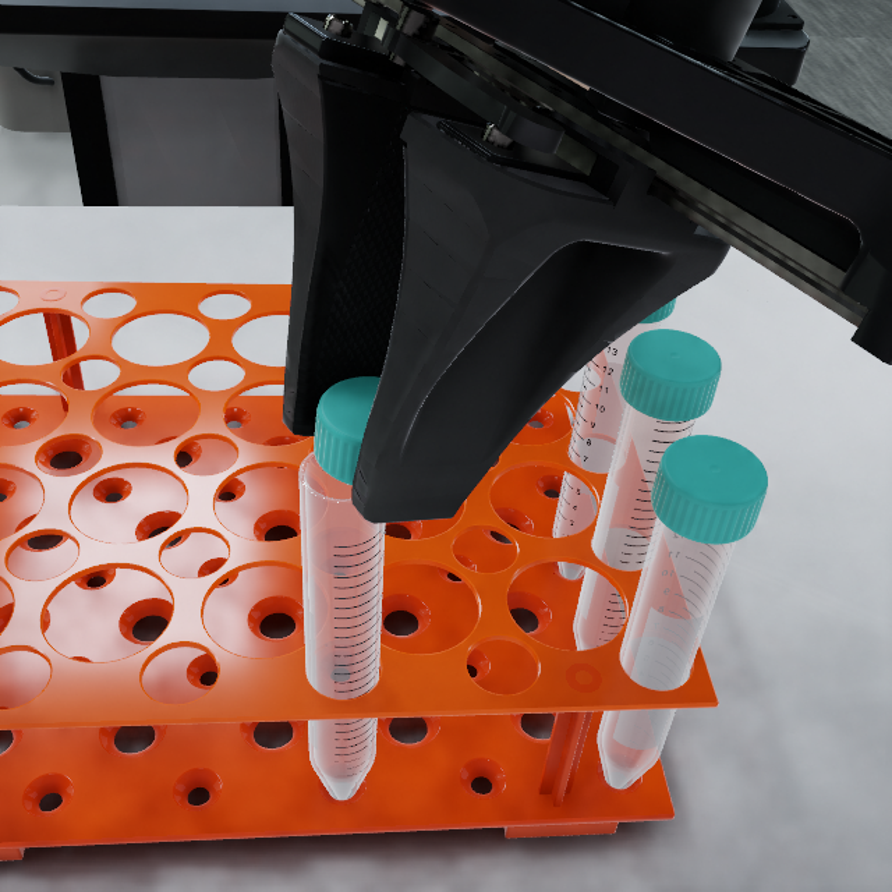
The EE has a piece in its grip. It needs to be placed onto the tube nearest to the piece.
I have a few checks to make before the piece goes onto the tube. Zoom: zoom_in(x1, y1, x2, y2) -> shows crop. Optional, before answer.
zoom_in(220, 300, 490, 570)
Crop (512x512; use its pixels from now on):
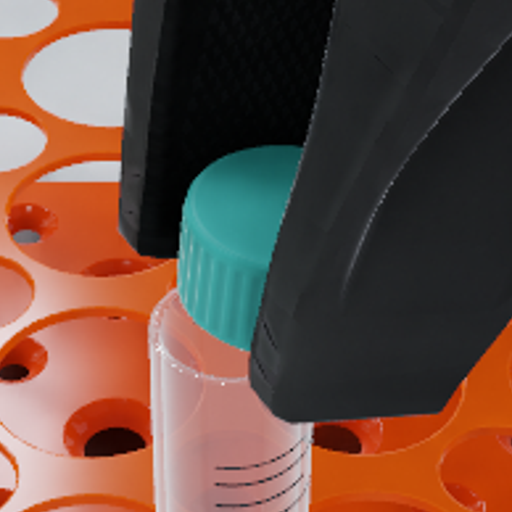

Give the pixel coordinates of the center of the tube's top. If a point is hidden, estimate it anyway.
(233, 326)

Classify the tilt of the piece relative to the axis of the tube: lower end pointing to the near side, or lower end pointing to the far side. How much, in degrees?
2° to the near side

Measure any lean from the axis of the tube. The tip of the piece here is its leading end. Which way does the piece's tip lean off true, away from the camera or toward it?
Toward

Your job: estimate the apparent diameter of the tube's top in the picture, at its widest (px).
167

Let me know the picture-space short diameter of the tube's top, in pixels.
113

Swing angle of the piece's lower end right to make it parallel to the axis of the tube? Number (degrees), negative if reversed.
3

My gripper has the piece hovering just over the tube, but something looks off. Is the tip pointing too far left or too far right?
Too far left.

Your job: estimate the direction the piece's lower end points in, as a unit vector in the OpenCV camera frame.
[-0.13, 0.77, 0.62]

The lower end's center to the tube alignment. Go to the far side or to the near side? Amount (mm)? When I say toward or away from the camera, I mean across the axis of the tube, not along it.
3 mm to the near side

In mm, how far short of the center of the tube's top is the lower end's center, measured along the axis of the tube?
2 mm

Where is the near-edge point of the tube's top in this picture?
(230, 385)

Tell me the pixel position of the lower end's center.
(283, 288)

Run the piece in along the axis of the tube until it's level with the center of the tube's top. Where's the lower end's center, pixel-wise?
(283, 306)

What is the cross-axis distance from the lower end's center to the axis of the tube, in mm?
6
